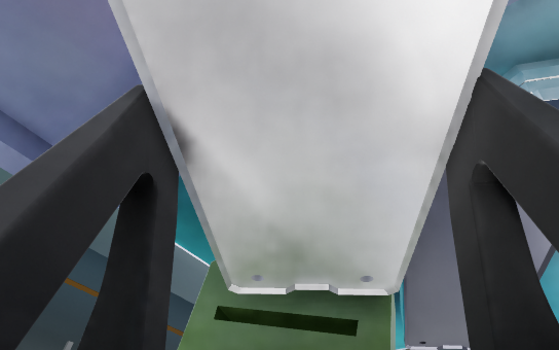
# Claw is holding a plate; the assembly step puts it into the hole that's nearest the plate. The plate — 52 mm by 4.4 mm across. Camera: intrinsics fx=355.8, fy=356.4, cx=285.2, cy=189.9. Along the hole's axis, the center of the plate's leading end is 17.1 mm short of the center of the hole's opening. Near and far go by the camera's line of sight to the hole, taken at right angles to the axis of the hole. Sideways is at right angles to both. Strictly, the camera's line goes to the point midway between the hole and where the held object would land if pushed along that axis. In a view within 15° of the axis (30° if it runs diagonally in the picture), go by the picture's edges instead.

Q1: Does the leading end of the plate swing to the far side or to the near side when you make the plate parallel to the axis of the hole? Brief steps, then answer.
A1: Leading end at x=311, y=288
50 mm back along its center line: x=308, y=178
If it were straight, that would be at x=264, y=177
The difference has a component of 18.2 px to the near side
At about 3.31 px/mm, that's 18.2 / 3.31 = 5.5 mm
Its tail end leans asin(5.5 / 50) = 6° that way, so its leading end points to the far side
Final answer: Near side
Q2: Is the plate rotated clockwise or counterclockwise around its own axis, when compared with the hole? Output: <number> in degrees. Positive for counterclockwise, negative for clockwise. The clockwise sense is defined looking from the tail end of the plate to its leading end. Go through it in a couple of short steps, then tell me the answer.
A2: Across its leading end, its midline runs from x=233, y=287 to x=392, y=288
Matched to the hole, that would run from x=236, y=275 to x=393, y=301
So it's rolled about 10° counterclockwise
Final answer: 10
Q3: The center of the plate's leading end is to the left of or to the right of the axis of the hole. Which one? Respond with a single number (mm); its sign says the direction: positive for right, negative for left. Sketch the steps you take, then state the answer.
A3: Leading end at x=311, y=288, hole at x=281, y=319
Gap along the axis ≈ 17.1 mm
Pushed straight in, it lands at x=321, y=311
Its miss has a component of 39.5 px right
Scale that way ≈ 2.89 px/mm
Offset = 39.5 / 2.89 = 13.7 mm
Final answer: 13.7
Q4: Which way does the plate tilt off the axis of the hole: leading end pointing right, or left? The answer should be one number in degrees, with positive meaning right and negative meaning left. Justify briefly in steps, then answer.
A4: Leading end at x=311, y=288
50 mm back along its center line: x=308, y=178
If it were straight, that would be at x=264, y=177
The difference has a component of 36.9 px right
At about 4.7 px/mm, that's 36.9 / 4.7 = 7.9 mm
Its tail end leans asin(7.9 / 50) = 9° that way, so its leading end points left
Final answer: -9
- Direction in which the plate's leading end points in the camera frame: [0.07, 0.66, 0.75]
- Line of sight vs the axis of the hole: 28 degrees
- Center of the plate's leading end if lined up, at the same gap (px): x=267, y=297
